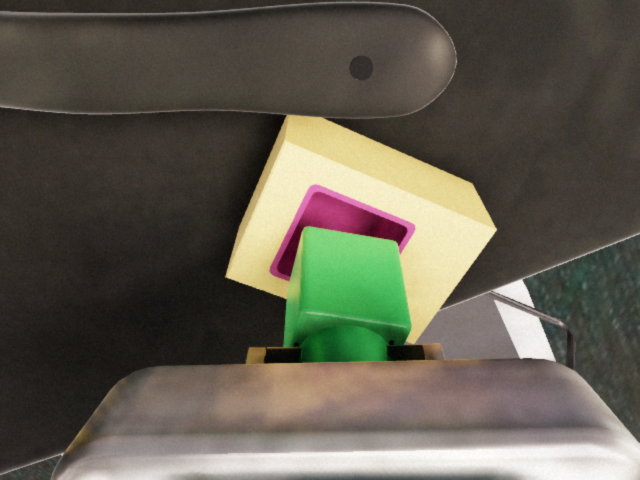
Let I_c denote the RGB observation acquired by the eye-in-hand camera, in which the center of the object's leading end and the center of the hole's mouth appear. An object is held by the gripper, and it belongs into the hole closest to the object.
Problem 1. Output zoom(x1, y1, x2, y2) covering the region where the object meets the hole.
zoom(260, 130, 500, 370)
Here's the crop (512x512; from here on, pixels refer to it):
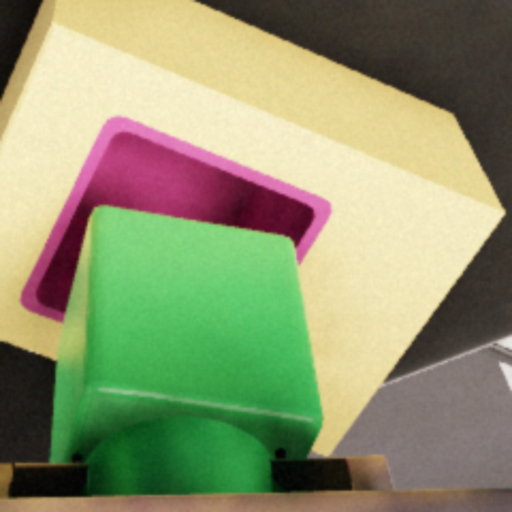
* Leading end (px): (171, 292)
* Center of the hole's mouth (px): (171, 256)
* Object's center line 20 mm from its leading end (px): (175, 388)
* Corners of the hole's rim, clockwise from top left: (116, 126), (320, 209), (220, 370), (31, 301)
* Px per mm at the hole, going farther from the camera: 5.3
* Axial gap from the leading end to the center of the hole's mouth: 5.8 mm
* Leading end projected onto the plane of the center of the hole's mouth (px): (170, 271)
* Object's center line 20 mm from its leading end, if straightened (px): (174, 373)

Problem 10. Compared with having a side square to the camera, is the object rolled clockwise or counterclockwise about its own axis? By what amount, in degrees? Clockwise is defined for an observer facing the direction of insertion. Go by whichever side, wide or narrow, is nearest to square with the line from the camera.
15.1 degrees clockwise

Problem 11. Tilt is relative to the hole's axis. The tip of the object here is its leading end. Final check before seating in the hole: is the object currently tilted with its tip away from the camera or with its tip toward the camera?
It is tilted with its tip 8.5° toward the camera.

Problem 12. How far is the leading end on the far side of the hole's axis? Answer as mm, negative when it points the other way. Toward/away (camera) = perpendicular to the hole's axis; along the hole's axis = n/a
2.9

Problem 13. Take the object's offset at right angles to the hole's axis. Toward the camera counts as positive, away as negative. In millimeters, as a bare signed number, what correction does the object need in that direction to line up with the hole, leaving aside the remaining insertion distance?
2.9

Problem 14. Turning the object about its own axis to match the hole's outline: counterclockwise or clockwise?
Clockwise
